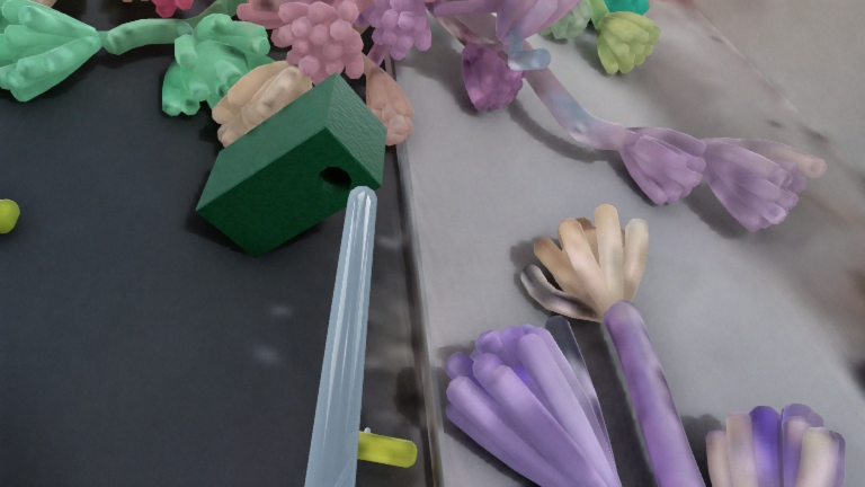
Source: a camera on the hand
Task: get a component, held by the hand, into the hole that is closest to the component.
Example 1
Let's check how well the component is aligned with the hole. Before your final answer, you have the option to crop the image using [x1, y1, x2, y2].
[280, 120, 440, 280]
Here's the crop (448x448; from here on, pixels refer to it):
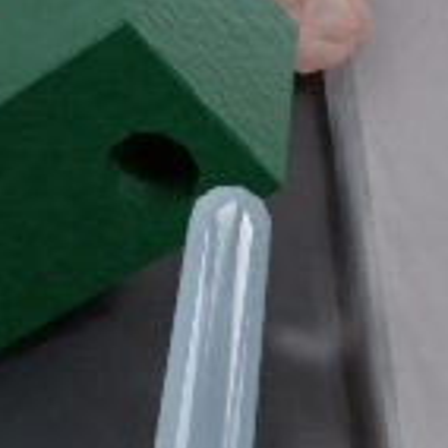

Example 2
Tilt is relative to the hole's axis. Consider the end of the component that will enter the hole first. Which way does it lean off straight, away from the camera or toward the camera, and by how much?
Away from the camera, 9°

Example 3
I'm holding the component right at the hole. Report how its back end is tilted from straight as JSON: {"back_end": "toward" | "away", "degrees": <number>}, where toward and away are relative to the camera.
{"back_end": "toward", "degrees": 9}

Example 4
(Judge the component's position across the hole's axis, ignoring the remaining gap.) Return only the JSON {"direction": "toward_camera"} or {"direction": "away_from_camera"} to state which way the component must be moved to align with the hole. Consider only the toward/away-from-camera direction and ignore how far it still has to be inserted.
{"direction": "toward_camera"}

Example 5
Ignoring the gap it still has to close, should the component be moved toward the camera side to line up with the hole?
Yes

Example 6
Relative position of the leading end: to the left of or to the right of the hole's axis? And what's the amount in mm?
right, 7 mm

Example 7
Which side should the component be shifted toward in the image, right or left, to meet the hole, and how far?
Left, 7 mm
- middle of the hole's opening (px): [152, 170]
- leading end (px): [231, 207]
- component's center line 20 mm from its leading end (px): [217, 337]
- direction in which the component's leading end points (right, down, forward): [-0.03, -0.56, 0.83]
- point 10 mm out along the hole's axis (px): [139, 245]
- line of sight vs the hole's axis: 38 degrees
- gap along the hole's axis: 2 mm
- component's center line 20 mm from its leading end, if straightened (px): [212, 368]
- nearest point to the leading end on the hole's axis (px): [150, 182]
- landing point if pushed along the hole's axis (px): [233, 196]
